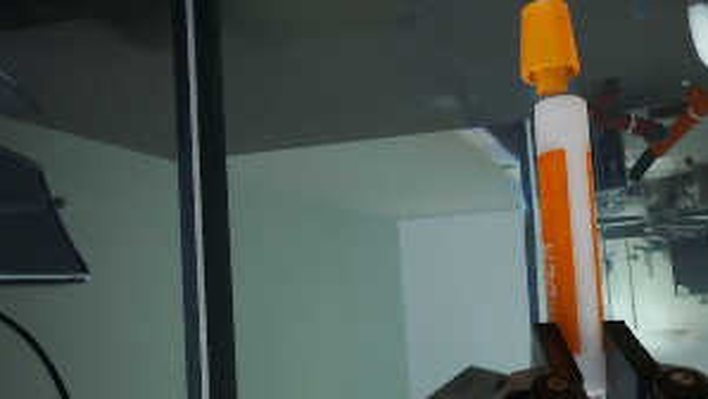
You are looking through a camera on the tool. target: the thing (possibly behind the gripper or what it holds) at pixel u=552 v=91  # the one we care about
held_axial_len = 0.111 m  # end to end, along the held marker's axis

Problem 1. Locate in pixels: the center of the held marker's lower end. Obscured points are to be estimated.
(559, 105)
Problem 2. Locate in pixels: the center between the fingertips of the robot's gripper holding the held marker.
(576, 351)
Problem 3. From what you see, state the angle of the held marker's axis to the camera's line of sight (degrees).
69
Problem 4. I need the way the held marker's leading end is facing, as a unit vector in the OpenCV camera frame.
[-0.05, -0.99, 0.16]
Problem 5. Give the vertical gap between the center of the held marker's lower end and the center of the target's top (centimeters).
0.5
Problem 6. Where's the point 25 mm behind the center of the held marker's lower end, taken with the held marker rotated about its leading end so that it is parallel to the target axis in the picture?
(566, 179)
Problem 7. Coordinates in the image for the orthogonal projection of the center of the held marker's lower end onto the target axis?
(553, 106)
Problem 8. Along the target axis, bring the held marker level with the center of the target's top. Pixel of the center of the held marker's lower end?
(558, 90)
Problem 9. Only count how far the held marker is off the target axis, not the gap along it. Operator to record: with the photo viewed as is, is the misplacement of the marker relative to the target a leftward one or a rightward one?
Rightward
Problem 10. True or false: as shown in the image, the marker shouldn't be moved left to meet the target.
False
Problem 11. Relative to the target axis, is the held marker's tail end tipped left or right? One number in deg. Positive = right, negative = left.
-1
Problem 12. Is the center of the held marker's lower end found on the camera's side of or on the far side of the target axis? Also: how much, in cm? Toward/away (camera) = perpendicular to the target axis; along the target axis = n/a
Can't tell exactly from this view: probably between 0.5 cm to the camera's side and 0.7 cm to the far side. A closer look or another angle would help.
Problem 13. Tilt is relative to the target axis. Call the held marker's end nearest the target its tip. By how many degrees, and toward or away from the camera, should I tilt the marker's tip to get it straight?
5 degrees, toward the camera.
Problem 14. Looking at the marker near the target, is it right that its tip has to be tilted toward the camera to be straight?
Yes
